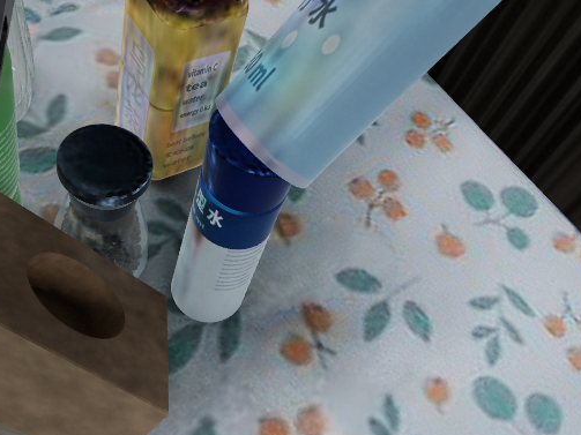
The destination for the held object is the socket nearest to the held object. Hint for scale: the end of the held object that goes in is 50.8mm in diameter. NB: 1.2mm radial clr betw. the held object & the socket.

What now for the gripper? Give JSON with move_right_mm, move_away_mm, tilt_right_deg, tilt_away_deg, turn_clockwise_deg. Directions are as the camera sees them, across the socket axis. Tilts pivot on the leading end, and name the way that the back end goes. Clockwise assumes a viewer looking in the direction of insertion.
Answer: {"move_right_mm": -13.0, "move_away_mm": 15.9, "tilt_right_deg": 0, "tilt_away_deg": 0, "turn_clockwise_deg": 0}

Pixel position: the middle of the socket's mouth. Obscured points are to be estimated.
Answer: [78, 294]

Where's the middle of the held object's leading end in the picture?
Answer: [262, 142]

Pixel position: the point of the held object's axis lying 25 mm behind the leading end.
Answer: [305, 98]

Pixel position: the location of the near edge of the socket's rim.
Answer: [55, 317]

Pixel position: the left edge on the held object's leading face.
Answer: [216, 97]

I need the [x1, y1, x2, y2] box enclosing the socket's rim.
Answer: [27, 252, 125, 338]

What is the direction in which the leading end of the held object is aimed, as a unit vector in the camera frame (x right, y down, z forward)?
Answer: [-0.70, 0.65, 0.29]

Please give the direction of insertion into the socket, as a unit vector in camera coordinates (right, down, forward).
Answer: [-0.70, 0.65, 0.29]

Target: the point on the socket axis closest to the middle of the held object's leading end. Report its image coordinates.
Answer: [245, 114]

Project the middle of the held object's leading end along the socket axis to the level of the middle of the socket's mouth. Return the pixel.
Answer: [87, 326]
